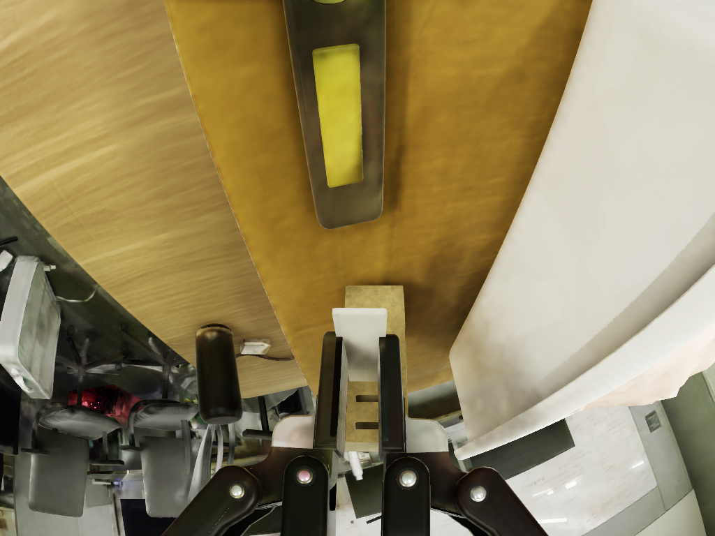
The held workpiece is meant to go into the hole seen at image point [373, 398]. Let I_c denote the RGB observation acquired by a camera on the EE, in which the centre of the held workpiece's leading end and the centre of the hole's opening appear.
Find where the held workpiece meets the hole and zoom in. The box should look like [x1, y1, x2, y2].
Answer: [330, 330, 440, 440]
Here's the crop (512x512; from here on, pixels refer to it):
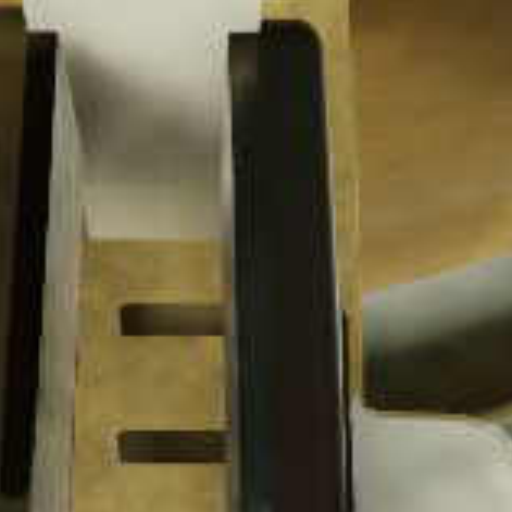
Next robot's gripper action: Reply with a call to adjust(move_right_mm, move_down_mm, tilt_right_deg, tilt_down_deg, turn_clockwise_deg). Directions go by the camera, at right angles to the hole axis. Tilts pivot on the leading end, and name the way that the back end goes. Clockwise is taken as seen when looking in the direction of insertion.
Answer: adjust(4.0, 2.5, 0, 3, 0)
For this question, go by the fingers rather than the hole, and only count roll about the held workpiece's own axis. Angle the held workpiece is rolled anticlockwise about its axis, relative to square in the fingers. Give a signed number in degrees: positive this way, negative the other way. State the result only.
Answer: 0
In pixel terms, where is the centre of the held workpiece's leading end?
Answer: (158, 233)
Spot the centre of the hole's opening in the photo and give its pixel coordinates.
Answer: (202, 320)
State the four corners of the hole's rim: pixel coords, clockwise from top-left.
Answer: (118, 303), (285, 303), (286, 336), (117, 335)
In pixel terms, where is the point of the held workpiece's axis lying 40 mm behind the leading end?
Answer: (146, 28)
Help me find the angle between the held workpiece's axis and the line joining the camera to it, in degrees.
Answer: 20 degrees
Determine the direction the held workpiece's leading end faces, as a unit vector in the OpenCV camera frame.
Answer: [0.03, 0.61, 0.80]
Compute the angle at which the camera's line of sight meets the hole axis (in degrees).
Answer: 14 degrees
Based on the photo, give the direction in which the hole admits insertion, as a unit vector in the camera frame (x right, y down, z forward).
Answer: [0.03, 0.56, 0.83]
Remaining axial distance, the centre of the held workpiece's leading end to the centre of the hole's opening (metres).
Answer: Unclear when looking along the axis: roughly 0.0110 to 0.0290 m. A side view would help.
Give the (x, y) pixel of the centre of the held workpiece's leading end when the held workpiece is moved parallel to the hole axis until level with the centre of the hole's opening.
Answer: (160, 296)
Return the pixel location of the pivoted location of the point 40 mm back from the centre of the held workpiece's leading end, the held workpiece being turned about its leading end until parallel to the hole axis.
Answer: (150, 58)
